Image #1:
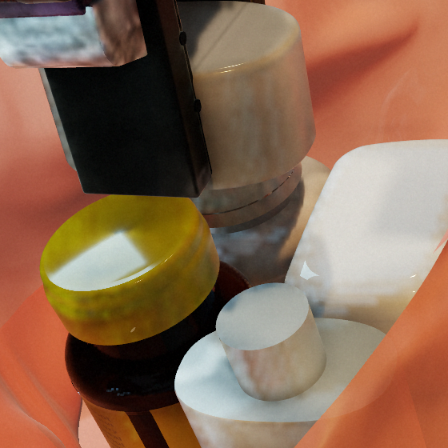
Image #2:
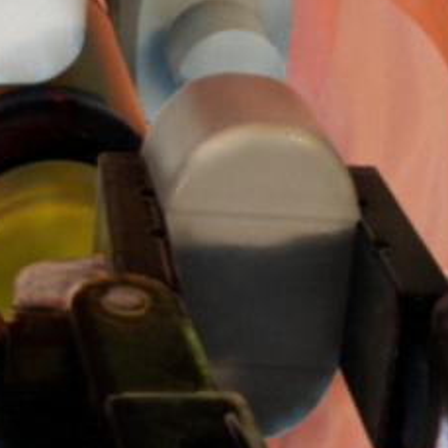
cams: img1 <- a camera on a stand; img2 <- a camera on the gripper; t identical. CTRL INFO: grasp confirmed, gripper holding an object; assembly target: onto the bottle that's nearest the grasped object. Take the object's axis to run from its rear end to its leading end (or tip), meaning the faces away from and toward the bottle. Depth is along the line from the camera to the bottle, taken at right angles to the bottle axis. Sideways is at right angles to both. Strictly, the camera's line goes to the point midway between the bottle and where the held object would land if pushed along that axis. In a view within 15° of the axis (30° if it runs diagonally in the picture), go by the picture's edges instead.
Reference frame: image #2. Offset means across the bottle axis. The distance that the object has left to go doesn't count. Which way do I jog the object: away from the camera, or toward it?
toward

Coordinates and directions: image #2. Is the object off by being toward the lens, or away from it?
Away from the lens, 2.3 mm.

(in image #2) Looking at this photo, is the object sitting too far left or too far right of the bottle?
It's sitting too far left.

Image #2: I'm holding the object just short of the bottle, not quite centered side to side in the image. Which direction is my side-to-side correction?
Rightward.

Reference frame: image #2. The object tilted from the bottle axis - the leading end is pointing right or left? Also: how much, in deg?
0°

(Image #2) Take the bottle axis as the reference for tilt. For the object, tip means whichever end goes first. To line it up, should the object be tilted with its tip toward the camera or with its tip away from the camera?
Tilt it 7° with its tip toward the camera.

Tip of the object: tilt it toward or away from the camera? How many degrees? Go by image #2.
Toward, 7°

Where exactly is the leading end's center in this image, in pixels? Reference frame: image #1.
[187, 143]

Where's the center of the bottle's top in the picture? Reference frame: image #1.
[261, 315]

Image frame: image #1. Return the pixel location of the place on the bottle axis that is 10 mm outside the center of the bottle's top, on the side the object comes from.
[246, 275]

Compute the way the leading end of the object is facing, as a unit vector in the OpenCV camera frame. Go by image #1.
[0.20, 0.76, 0.62]

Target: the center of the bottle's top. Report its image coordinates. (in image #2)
[231, 78]

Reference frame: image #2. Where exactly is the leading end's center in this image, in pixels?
[225, 220]

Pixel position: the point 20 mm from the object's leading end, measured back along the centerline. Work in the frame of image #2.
[251, 290]

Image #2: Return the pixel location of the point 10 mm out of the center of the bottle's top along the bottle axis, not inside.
[244, 105]

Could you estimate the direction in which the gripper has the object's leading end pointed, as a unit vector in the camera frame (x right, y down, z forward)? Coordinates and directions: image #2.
[0.02, -0.26, 0.96]

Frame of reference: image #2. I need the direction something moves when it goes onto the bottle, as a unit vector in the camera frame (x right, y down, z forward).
[-0.04, -0.37, 0.93]

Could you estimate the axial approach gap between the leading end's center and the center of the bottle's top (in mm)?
34.3 mm

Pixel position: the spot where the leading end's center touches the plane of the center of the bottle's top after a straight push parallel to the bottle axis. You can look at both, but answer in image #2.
[183, 111]

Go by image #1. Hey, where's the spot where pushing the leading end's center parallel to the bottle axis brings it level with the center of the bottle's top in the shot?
[243, 287]
